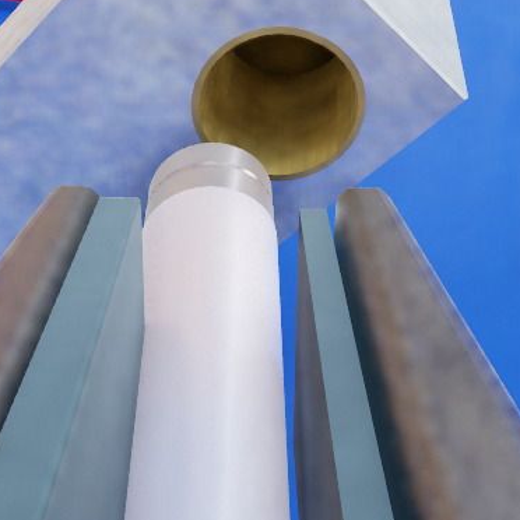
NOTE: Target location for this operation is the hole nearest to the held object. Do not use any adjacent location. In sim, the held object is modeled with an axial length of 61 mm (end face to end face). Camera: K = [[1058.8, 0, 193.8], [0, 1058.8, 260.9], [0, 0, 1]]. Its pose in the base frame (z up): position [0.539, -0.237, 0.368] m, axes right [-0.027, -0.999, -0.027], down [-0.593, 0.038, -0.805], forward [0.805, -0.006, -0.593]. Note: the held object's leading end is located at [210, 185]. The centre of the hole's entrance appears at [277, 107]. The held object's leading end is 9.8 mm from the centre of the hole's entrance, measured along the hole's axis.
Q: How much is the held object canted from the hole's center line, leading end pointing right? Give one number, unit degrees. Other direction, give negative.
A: -4

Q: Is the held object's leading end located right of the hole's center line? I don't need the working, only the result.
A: No

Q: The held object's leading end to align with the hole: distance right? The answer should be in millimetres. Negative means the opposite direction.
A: 5.5

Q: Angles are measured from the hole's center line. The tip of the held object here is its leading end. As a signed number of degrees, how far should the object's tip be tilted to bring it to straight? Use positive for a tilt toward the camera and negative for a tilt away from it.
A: -3°

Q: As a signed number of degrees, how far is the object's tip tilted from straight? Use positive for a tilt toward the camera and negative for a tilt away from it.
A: +3°

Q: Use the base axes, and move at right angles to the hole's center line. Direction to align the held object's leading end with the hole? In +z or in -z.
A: +z

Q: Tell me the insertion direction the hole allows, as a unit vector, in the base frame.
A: [0.99, -0.14, 0.00]

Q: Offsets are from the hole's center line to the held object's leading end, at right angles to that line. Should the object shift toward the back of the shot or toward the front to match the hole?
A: Toward the front

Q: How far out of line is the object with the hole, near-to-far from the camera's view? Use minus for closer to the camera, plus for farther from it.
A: +4.3 mm

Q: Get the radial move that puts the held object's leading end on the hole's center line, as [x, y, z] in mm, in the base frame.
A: [-0.8, -5.9, 3.6]

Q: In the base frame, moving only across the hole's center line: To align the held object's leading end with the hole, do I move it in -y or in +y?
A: -y

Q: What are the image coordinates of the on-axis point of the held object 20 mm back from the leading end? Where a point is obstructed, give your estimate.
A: [200, 325]

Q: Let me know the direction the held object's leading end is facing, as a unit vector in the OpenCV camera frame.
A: [0.05, -0.64, 0.77]

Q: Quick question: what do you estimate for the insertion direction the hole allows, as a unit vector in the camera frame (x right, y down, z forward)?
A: [0.12, -0.59, 0.80]

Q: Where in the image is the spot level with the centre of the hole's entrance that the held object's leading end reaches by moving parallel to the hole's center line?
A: [220, 136]

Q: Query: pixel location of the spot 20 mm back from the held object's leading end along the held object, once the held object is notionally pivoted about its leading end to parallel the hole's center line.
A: [185, 314]
